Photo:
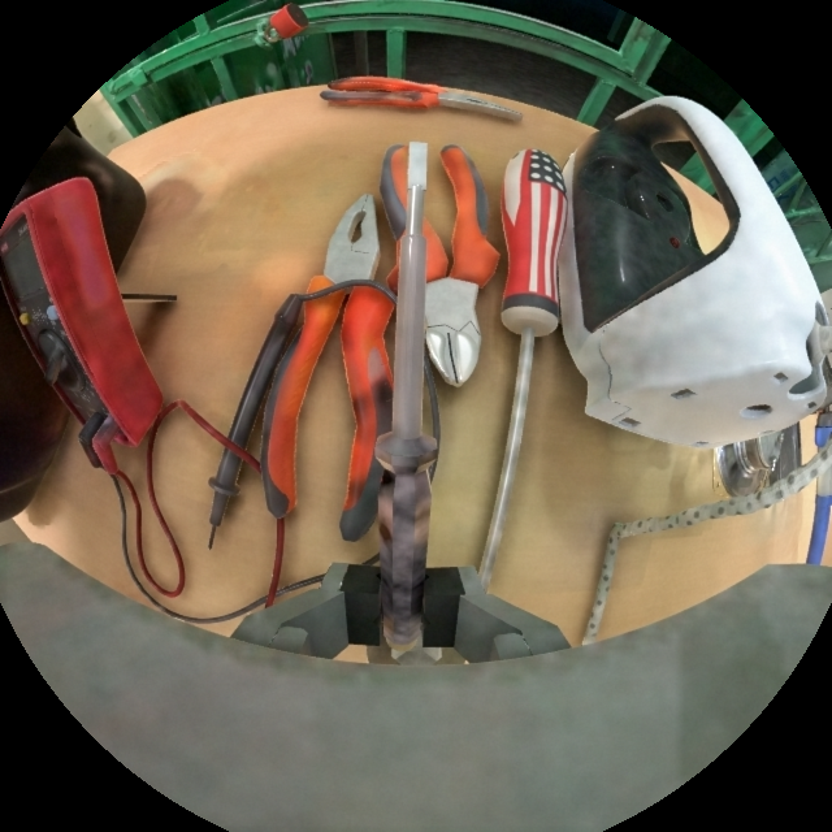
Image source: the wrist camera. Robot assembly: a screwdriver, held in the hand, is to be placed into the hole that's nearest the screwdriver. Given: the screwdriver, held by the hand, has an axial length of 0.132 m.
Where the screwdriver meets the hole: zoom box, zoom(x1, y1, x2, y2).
zoom(320, 550, 480, 710)
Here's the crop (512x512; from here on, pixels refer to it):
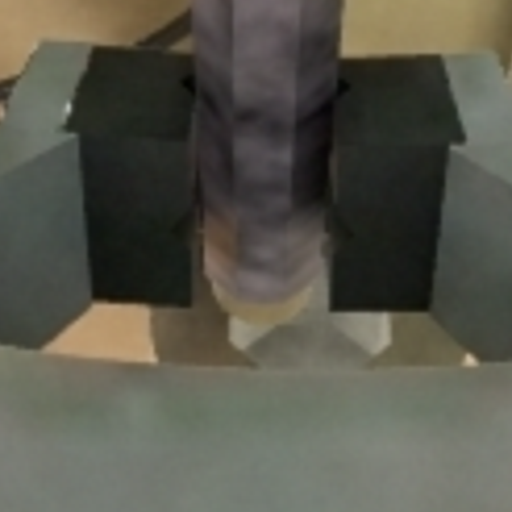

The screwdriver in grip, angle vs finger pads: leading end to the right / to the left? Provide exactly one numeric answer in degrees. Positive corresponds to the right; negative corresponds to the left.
0

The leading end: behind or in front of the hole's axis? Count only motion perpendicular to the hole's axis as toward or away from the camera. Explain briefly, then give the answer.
Leading end at [262, 289], hole at [309, 316]
Gap along the axis ≈ 1.4 mm
Pushed straight in, it lands at [262, 295]
Its miss has a component of 19.5 px away from the viewer
Scale that way ≈ 7.6 px/mm
Offset = 19.5 / 7.6 = 2.6 mm
=> behind

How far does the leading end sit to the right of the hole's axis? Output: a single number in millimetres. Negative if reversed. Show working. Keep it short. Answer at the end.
Leading end at [262, 289], hole at [309, 316]
Gap along the axis ≈ 1.4 mm
Pushed straight in, it lands at [262, 295]
Its miss has a component of 48.4 px to the left
Scale that way ≈ 9.67 px/mm
Offset = 48.4 / 9.67 = 5.0 mm
=> -5.0

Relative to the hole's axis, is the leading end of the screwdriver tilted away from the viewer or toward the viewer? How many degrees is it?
1° away

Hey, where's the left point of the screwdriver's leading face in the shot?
[213, 286]

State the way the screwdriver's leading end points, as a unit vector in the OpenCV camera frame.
[-0.04, 0.95, 0.32]

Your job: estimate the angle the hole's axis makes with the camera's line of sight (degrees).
30

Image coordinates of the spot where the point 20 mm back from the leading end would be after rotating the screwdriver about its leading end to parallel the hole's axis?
[262, 180]
